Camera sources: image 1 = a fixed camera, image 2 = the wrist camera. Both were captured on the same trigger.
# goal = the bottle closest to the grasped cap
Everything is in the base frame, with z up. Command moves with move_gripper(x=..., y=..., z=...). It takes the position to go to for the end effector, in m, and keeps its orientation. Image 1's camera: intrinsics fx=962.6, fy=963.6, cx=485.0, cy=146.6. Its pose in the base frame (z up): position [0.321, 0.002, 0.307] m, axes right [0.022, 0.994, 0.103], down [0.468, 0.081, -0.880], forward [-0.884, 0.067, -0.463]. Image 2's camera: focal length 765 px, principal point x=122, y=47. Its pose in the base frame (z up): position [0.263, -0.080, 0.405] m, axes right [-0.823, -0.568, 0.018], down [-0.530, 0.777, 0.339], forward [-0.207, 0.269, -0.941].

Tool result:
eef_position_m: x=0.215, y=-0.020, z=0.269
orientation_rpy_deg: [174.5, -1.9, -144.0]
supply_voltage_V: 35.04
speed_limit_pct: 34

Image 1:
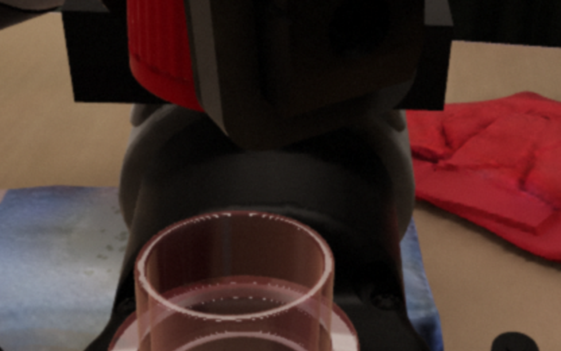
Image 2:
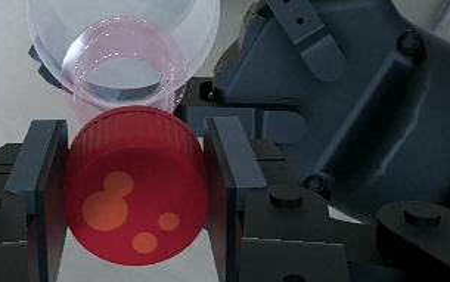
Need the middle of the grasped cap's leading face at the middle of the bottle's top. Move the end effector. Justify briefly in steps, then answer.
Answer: Now at x=0.215, y=-0.020, z=0.269
Move by x=0.004, y=-0.002, z=-0.026
x: 0.215 + 0.004 = 0.219
y: -0.020 - 0.002 = -0.022
z: 0.269 - 0.026 = 0.243
=> move_gripper(x=0.219, y=-0.022, z=0.243)

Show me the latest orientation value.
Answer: [174.5, -1.9, -144.0]
